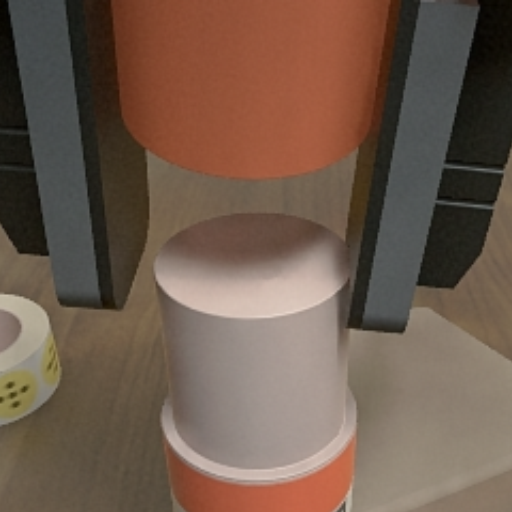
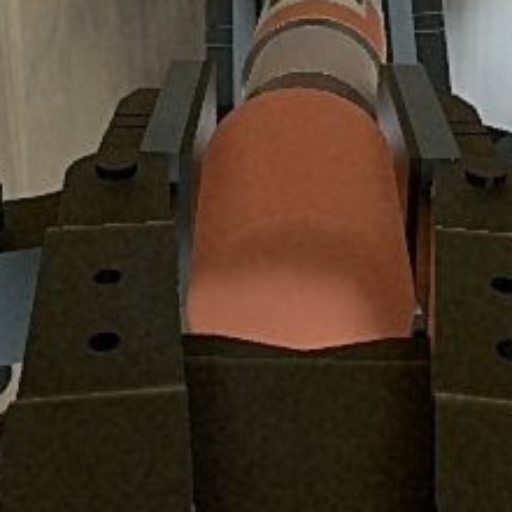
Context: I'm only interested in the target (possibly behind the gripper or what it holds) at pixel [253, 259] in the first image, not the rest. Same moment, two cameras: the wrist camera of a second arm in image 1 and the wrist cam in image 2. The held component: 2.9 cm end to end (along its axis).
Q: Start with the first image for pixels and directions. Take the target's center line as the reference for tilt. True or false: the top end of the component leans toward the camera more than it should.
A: True

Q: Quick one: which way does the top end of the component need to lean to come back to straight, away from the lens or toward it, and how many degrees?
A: Away from the lens, 9°

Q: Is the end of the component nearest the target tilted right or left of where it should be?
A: left

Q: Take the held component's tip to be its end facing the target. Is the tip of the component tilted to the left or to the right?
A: The tip is tilted to the left.

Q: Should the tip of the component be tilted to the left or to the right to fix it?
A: The tip should be tilted to the right.

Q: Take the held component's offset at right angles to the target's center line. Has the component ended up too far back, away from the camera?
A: Yes
